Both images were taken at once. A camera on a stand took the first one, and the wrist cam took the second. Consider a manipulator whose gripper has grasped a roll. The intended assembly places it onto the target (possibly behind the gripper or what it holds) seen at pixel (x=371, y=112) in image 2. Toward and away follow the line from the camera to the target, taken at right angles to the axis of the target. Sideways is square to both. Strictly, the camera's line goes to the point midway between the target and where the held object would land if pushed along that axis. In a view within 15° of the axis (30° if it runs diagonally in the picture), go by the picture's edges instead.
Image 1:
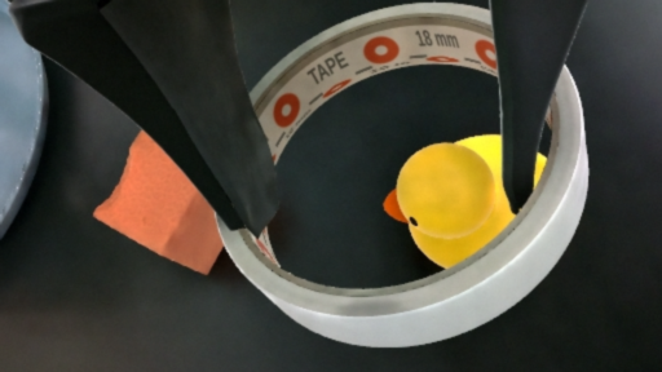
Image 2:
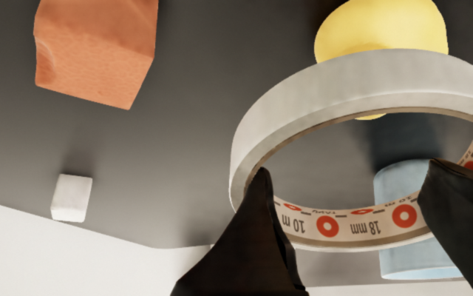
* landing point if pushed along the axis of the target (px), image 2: (347, 121)
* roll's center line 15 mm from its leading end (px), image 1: (383, 145)

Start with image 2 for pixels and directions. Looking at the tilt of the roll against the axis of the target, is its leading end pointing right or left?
left

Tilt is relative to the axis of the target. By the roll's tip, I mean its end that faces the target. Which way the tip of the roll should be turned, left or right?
It should be turned to the right.

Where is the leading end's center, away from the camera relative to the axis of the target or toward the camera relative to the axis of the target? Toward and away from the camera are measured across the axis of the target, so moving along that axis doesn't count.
away

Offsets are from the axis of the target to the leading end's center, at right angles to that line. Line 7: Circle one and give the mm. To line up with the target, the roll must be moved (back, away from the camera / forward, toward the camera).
Forward, toward the camera, 2.0 mm
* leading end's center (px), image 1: (400, 179)
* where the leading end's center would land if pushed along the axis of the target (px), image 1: (412, 197)
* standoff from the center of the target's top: 14.6 mm
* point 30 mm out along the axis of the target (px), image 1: (414, 131)

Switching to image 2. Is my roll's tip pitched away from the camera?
Yes.

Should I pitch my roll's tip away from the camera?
No.
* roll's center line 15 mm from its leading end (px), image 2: (363, 190)
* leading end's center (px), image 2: (354, 155)

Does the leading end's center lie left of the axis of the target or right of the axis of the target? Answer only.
left
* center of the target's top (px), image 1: (437, 175)
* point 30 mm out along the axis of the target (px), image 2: (390, 189)
